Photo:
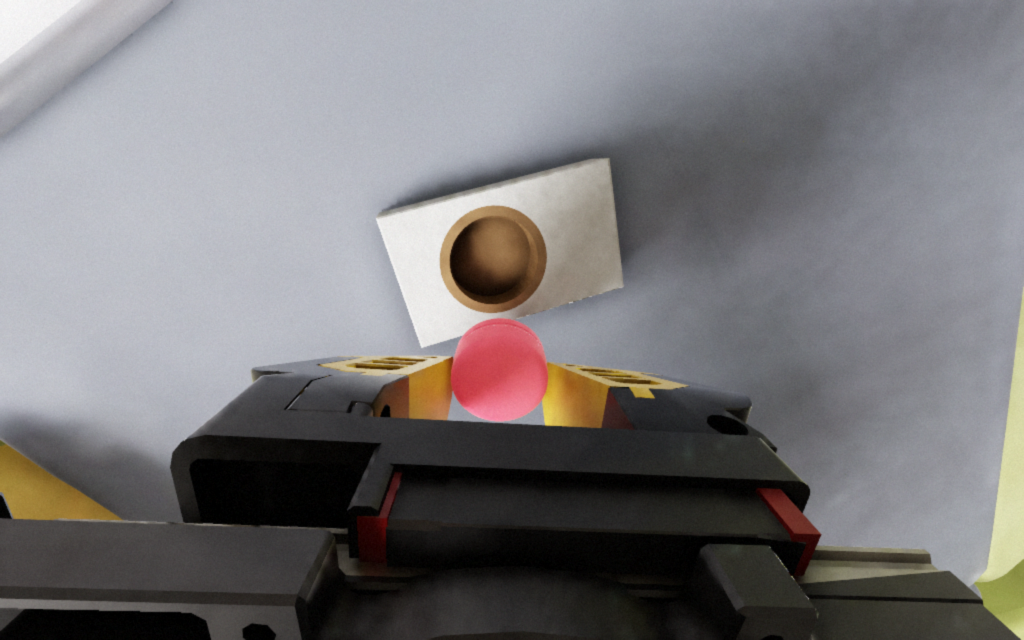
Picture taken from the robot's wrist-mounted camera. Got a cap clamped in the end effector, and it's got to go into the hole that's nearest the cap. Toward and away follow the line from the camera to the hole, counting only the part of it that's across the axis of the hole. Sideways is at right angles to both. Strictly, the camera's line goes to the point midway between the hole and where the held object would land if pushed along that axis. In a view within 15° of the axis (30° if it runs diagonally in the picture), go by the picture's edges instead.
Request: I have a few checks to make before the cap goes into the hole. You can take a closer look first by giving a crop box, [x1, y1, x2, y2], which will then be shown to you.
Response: [320, 180, 650, 510]
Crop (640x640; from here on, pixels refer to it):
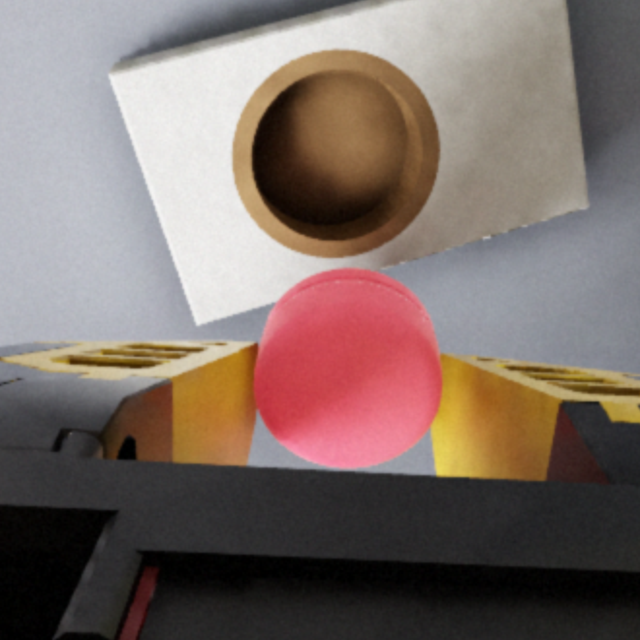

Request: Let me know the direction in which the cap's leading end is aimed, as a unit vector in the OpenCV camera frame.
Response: [-0.02, -0.40, 0.92]

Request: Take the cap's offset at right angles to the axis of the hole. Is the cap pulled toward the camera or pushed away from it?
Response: pushed

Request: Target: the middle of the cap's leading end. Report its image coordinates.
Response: (349, 345)

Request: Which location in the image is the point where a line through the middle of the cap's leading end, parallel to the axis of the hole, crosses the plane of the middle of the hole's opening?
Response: (333, 310)

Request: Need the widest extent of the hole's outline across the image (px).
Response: 174 px

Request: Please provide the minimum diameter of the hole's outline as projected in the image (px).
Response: 167 px

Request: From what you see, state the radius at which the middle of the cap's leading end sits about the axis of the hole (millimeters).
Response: 31 mm
